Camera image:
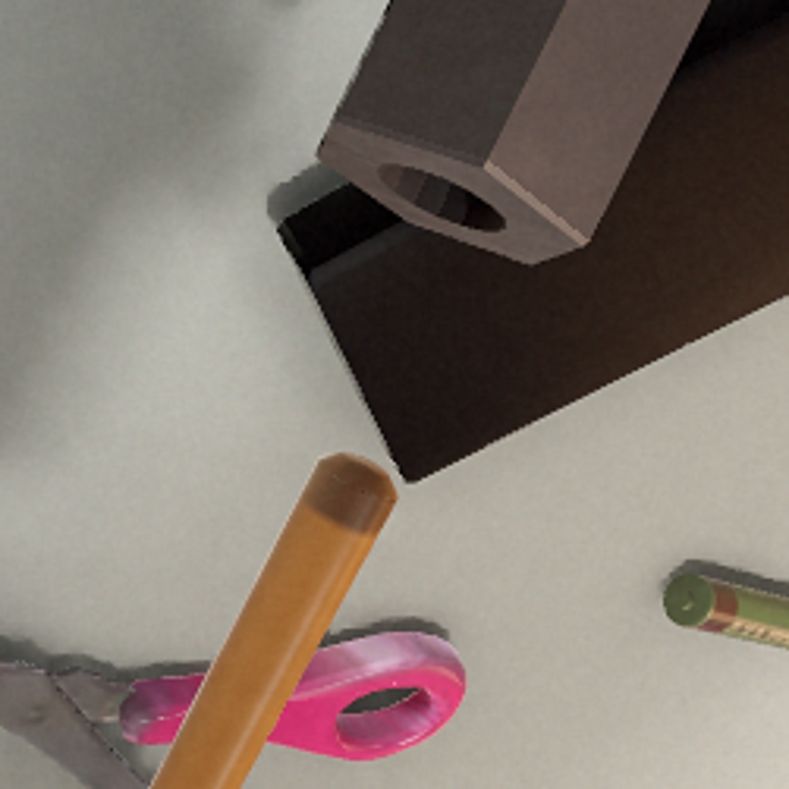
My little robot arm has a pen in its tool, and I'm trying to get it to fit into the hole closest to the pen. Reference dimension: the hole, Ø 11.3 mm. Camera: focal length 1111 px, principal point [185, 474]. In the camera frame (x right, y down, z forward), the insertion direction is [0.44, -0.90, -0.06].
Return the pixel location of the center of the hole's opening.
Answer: [440, 198]
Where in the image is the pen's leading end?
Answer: [365, 464]
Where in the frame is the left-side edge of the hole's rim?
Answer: [376, 169]
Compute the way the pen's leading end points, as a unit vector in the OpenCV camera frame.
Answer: [0.40, -0.86, -0.31]
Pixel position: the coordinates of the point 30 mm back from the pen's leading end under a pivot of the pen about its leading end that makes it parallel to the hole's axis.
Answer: [207, 781]
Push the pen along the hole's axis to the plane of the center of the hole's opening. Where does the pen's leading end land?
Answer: [484, 225]
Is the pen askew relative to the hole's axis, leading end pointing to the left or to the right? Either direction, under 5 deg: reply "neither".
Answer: neither
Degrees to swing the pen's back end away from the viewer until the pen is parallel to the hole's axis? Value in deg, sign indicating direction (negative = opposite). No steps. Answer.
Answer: -14.9
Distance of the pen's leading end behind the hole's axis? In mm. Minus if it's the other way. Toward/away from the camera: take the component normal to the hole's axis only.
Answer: 2.0
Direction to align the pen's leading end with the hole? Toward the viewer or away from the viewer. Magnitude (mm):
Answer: toward, 2.0 mm
